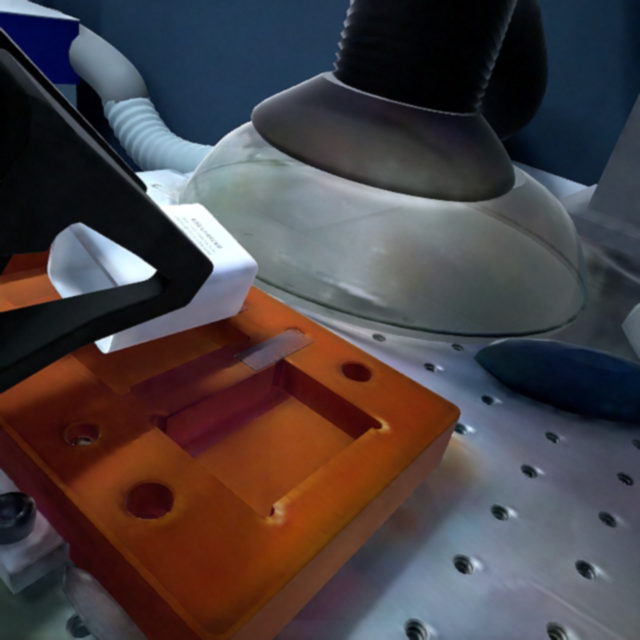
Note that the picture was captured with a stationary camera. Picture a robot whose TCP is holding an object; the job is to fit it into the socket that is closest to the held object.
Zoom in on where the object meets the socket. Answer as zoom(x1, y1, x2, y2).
zoom(20, 90, 390, 460)
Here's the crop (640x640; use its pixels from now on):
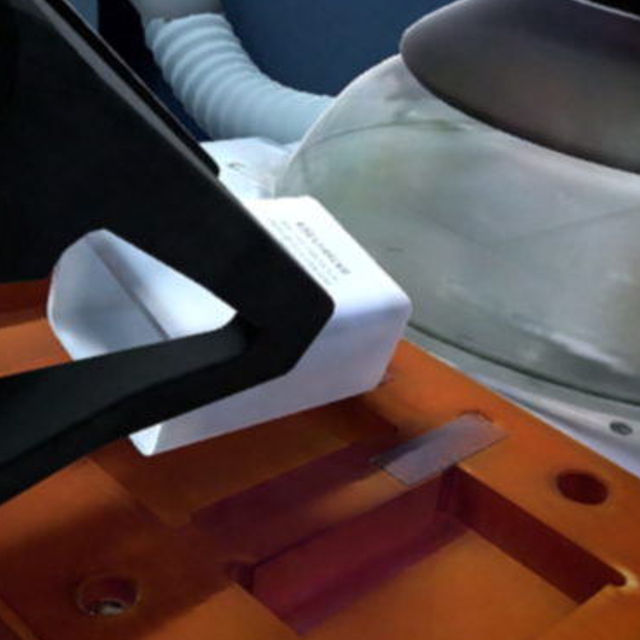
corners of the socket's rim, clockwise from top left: (28, 407), (264, 338), (402, 429), (172, 530)
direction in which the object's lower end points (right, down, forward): [-0.40, 0.71, 0.58]
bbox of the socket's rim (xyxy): [28, 338, 402, 530]
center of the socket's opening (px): (225, 418)
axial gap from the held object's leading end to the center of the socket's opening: 6.2 mm
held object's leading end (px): (221, 360)
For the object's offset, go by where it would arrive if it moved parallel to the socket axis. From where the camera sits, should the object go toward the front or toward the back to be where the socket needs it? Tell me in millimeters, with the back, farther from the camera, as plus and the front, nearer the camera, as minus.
-8.9 mm
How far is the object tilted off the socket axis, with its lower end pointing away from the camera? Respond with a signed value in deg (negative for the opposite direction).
11
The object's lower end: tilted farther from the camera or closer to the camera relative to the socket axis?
farther
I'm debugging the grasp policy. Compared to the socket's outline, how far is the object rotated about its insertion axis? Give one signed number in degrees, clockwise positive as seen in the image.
4°
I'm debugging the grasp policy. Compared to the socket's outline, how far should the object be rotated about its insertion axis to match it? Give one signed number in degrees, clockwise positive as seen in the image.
-4°
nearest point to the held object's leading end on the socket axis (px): (227, 387)
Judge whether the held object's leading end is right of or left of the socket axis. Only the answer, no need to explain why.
left
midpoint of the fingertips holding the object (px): (250, 263)
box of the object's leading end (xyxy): [46, 283, 376, 462]
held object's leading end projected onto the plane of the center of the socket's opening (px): (219, 391)
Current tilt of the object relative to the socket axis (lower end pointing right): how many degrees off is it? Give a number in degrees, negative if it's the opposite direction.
-10
